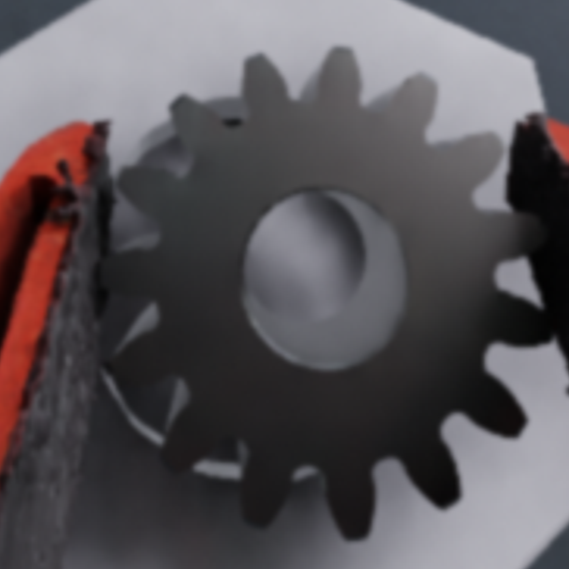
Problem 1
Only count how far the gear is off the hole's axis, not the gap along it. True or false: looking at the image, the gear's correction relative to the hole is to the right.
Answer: False
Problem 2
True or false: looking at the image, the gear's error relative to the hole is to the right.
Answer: True
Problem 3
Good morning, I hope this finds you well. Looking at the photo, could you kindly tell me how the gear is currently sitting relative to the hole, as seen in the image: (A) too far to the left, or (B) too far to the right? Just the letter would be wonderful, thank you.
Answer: B
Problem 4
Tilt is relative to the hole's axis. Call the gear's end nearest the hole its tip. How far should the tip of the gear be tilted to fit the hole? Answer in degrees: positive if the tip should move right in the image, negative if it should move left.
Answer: -6°
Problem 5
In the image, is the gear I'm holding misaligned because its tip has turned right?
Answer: Yes
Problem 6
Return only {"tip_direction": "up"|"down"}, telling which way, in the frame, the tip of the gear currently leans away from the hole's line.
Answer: {"tip_direction": "up"}
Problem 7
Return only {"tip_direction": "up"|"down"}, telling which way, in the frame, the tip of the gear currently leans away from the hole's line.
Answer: {"tip_direction": "up"}
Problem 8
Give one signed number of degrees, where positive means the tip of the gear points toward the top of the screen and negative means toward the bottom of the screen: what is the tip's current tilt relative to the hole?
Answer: 9
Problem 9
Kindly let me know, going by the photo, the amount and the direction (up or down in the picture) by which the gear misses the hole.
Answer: Up, 2 mm
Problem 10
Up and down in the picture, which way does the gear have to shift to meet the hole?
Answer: Down
